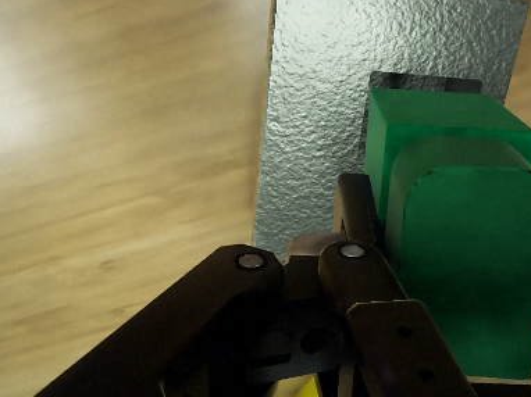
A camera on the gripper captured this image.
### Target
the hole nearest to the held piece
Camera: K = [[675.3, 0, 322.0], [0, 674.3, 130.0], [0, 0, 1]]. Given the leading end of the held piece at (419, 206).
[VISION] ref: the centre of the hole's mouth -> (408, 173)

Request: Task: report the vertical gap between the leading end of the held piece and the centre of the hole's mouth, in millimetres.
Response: 24.4
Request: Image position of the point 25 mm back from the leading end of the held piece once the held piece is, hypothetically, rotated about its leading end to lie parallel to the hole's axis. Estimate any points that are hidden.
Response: (438, 263)
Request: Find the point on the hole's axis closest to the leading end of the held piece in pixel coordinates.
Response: (423, 219)
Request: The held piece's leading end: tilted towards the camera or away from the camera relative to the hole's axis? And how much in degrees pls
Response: 12 degrees away
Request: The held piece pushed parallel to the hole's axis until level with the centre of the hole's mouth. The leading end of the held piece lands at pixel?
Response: (403, 161)
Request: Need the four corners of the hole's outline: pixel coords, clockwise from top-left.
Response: (370, 70), (483, 80), (440, 262), (341, 257)
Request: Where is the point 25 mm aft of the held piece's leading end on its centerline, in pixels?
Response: (435, 245)
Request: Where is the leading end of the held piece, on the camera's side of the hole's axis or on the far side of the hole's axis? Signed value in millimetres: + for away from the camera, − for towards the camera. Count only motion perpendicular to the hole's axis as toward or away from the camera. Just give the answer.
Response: -4.5
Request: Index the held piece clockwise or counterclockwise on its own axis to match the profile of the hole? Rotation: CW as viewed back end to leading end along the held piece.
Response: clockwise
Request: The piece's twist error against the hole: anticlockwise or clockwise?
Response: The twist error is anticlockwise.
